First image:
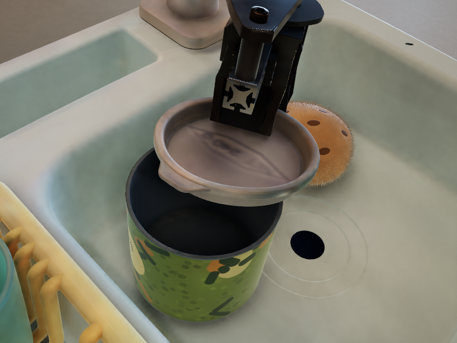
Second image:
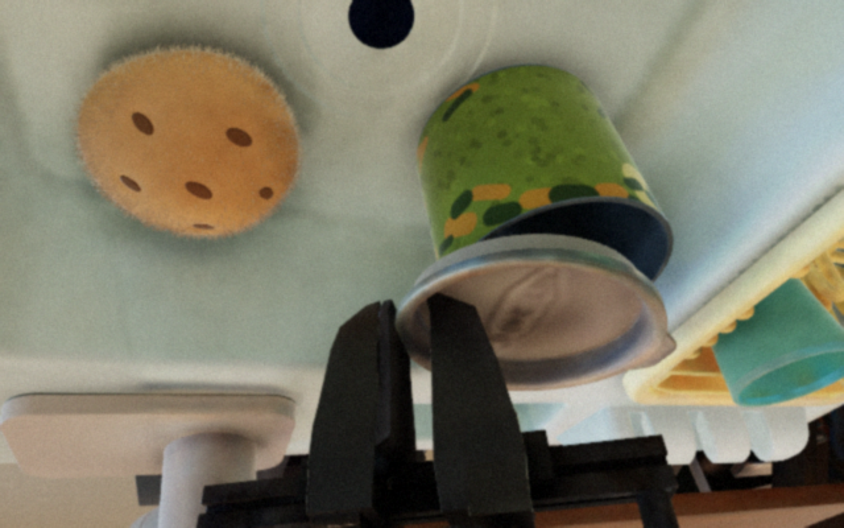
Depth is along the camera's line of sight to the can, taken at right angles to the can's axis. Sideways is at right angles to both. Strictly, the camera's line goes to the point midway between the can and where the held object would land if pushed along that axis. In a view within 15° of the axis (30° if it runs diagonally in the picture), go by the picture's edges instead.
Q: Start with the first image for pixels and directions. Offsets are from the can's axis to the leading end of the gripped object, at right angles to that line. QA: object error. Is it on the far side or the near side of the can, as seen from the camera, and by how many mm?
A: Far side, 10.2 mm

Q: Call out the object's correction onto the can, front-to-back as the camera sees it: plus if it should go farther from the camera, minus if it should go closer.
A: -10.2 mm

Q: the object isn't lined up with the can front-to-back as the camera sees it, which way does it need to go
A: forward, toward the camera

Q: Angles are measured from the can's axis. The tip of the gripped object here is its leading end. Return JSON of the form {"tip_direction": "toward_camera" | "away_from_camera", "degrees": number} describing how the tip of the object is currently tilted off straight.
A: {"tip_direction": "toward_camera", "degrees": 11.2}

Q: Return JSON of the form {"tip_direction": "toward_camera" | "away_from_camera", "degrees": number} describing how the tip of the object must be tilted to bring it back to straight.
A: {"tip_direction": "away_from_camera", "degrees": 11.2}

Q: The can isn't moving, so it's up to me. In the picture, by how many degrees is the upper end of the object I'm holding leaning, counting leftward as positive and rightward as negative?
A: -1.7°

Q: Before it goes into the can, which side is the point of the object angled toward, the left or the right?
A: It's angled toward the left.

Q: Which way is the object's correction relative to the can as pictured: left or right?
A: Left

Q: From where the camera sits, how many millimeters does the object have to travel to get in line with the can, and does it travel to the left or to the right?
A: 9.3 mm, to the left

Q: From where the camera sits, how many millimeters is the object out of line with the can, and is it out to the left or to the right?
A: 9.3 mm, to the right
